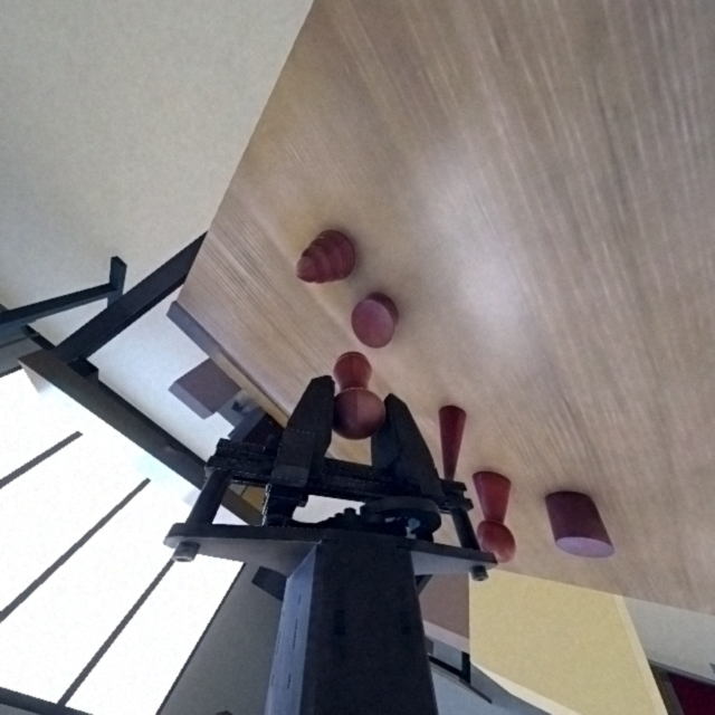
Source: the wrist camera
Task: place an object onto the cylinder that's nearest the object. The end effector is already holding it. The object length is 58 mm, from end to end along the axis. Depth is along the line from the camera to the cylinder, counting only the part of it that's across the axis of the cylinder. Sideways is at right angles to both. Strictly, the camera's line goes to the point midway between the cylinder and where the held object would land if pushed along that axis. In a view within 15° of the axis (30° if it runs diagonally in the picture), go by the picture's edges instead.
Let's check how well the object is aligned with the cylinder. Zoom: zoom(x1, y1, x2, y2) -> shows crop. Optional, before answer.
zoom(210, 260, 420, 470)
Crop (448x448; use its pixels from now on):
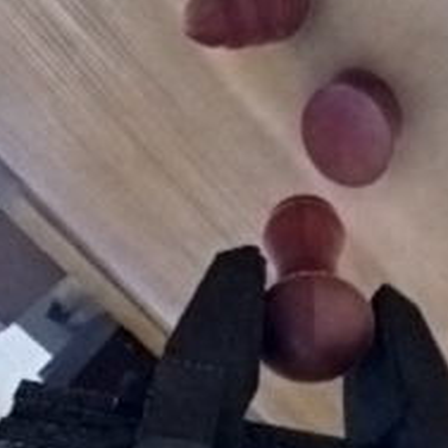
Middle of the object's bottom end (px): x=303, y=225
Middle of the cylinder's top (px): x=344, y=140
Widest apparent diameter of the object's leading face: 75 px
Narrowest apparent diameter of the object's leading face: 64 px
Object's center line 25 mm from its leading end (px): x=307, y=273
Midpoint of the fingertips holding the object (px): x=307, y=295
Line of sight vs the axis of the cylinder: 33 degrees
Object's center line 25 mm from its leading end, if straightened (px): x=269, y=279
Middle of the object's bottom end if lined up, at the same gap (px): x=307, y=196
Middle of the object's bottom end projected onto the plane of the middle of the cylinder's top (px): x=339, y=167
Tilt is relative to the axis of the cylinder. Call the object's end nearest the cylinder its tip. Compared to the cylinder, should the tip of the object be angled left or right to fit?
Right.
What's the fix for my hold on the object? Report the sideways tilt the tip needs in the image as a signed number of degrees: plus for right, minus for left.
18°
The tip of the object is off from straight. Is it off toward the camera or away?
away
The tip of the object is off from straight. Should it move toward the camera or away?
toward
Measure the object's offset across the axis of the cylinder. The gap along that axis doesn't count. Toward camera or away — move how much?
11.2 mm toward the camera.
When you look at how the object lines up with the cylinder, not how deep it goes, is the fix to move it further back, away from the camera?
No
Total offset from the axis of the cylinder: 11.8 mm
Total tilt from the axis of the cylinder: 26 degrees
